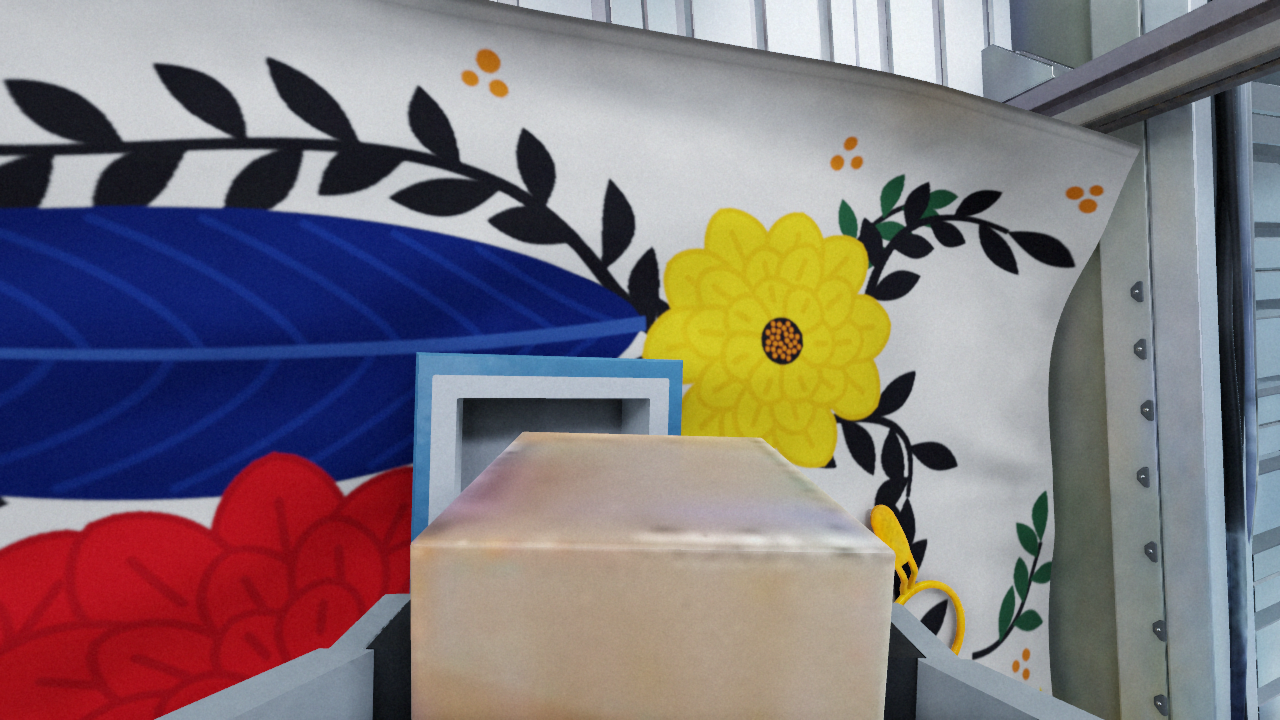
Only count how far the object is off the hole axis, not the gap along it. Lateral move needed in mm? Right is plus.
-15.6 mm

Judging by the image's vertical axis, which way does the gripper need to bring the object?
Up

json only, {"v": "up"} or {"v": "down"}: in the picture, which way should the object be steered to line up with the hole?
{"v": "up"}

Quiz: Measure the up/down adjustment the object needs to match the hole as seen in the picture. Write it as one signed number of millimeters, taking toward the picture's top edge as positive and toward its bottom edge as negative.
+5.5 mm

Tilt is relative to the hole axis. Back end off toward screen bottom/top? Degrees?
Toward screen bottom, 3.9°

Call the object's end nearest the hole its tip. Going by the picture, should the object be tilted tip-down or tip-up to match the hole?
tip-down

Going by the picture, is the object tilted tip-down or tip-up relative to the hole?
tip-up

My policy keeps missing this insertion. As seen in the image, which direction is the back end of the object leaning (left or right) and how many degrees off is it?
Left, 16.6 degrees
